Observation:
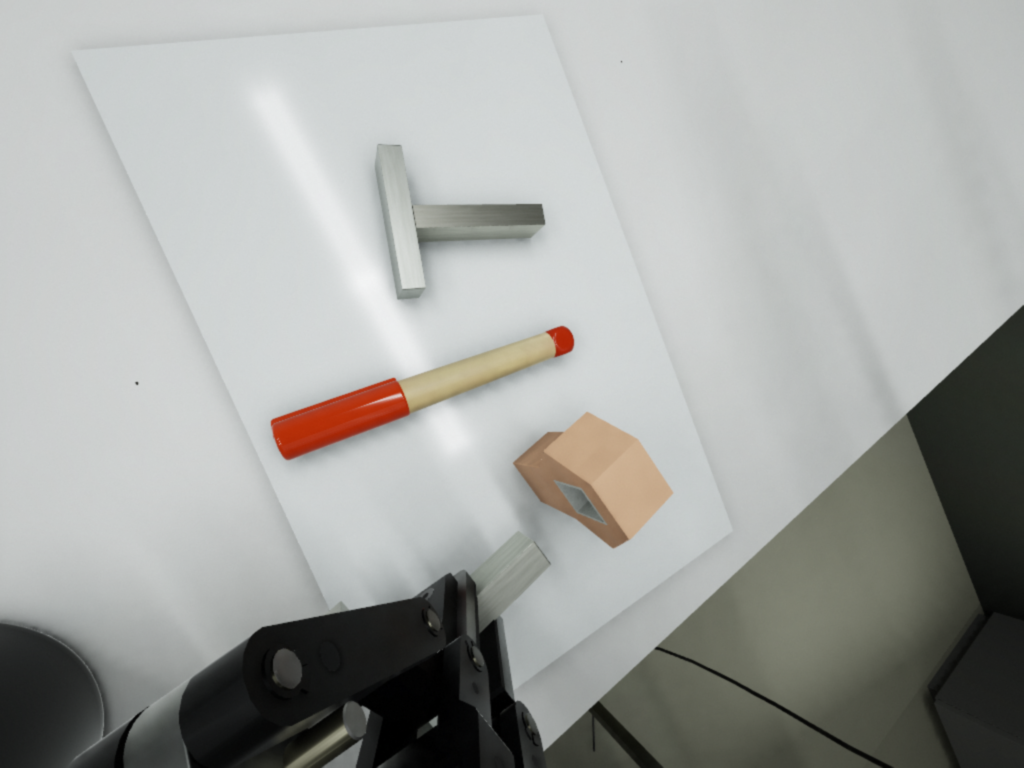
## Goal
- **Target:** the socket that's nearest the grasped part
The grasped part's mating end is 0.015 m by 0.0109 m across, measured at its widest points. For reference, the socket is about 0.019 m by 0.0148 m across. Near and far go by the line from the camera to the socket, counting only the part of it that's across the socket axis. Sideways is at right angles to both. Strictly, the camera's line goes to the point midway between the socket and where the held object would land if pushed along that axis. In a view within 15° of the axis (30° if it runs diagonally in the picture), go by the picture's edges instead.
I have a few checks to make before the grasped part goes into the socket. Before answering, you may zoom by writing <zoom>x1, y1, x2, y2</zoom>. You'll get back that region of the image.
<zoom>420, 460, 640, 680</zoom>
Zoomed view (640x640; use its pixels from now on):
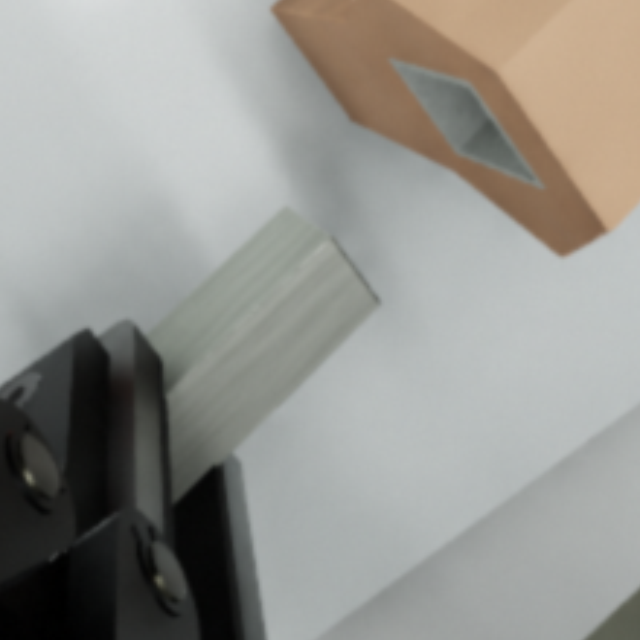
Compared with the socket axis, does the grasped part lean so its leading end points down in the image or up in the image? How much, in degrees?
Down, 0.6 deg
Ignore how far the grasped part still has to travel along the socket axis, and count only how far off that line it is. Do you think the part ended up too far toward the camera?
No
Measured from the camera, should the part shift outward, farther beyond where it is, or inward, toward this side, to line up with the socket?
Inward
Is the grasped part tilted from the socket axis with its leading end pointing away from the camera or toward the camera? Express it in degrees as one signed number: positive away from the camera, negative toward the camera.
-0.1
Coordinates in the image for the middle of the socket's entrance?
[462, 120]
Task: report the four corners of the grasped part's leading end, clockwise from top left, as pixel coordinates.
[286, 204], [333, 235], [382, 303], [332, 266]
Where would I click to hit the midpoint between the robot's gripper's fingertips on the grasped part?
[113, 444]
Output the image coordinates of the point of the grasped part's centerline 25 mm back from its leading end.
[179, 399]
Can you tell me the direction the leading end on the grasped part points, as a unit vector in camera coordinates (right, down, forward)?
[0.75, -0.58, 0.32]
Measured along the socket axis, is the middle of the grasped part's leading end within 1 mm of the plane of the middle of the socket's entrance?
No
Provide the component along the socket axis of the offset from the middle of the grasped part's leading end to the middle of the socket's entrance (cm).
2.3 cm
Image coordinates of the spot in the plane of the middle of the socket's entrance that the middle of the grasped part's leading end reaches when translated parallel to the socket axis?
[457, 129]
